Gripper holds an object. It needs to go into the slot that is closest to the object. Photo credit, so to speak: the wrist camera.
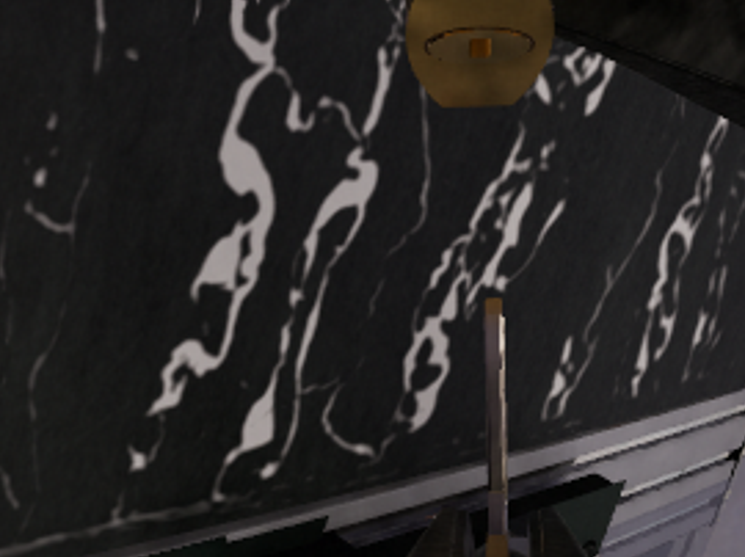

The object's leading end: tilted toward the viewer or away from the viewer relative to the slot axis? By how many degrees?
4.9° toward
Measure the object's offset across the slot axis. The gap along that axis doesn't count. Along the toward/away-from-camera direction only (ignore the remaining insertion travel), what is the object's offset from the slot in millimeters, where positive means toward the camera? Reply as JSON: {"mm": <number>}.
{"mm": -6.7}
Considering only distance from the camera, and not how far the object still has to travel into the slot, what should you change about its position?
Move it closer to the camera
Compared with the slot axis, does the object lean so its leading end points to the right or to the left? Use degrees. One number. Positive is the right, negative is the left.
0.7
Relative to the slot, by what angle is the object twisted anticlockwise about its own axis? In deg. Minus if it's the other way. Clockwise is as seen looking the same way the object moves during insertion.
4.5
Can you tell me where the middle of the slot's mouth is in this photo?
(479, 47)
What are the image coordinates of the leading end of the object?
(493, 298)
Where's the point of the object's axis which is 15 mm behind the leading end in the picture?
(496, 437)
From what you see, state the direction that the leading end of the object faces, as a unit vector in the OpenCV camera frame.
[-0.02, -1.00, 0.07]
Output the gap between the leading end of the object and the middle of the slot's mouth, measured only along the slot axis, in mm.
26.1
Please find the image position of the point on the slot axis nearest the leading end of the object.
(487, 290)
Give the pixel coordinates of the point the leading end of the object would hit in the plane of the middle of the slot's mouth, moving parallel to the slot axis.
(485, 66)
